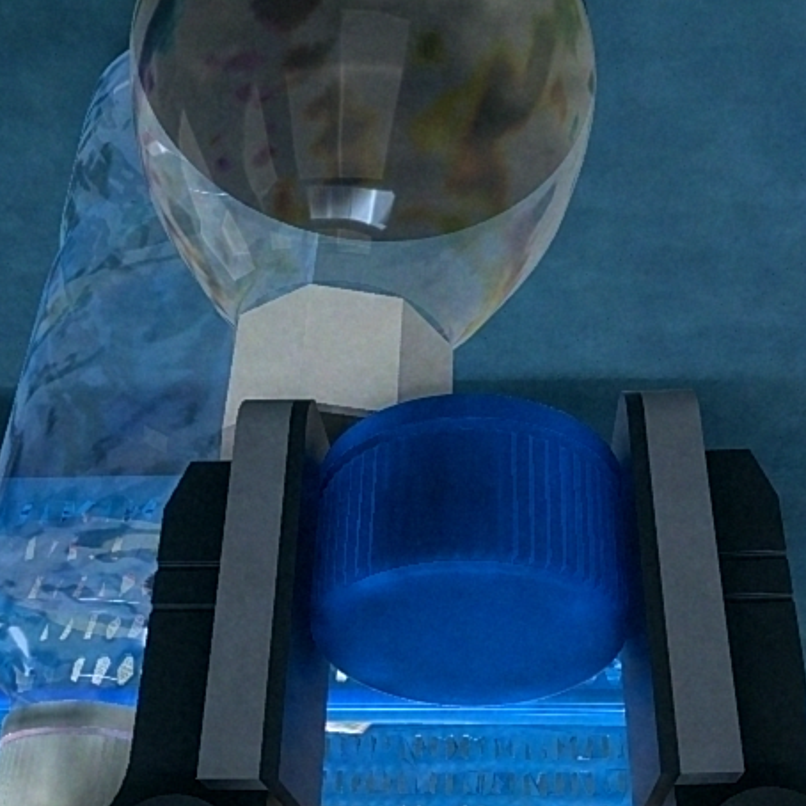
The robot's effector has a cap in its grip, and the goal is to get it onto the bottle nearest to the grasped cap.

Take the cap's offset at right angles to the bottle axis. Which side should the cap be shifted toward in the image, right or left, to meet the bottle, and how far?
Left, 14 mm
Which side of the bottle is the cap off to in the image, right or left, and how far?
Right, 14 mm
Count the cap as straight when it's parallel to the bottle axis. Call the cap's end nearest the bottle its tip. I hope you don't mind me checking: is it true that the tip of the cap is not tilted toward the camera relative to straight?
Yes
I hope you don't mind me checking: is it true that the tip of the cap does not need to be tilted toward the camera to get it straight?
No
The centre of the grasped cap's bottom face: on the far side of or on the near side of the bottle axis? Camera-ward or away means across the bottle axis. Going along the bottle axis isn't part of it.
Near side
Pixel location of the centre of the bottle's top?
[333, 468]
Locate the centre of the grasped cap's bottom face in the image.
[470, 488]
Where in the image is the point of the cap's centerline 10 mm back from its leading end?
[469, 572]
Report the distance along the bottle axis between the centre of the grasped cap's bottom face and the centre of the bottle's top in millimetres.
4 mm
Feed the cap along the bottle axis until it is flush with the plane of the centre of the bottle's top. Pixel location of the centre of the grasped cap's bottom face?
[471, 453]
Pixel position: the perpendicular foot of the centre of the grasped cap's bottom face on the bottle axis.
[330, 502]
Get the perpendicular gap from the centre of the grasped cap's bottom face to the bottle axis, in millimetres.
15
